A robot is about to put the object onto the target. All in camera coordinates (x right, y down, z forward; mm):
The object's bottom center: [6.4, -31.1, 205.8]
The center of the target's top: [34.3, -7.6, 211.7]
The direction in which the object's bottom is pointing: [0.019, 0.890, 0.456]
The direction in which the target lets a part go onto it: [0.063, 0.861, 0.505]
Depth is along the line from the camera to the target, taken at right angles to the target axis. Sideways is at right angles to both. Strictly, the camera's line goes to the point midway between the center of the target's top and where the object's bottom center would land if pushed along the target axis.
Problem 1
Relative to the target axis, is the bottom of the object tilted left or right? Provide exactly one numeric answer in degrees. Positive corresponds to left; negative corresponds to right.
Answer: 2
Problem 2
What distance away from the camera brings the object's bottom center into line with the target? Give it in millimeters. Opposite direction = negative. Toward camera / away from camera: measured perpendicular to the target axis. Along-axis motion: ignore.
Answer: -4.7
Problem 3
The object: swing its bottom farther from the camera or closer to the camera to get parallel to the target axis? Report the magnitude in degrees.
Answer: Farther, 3°
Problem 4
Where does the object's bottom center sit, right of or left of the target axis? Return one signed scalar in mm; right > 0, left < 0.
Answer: -26.8
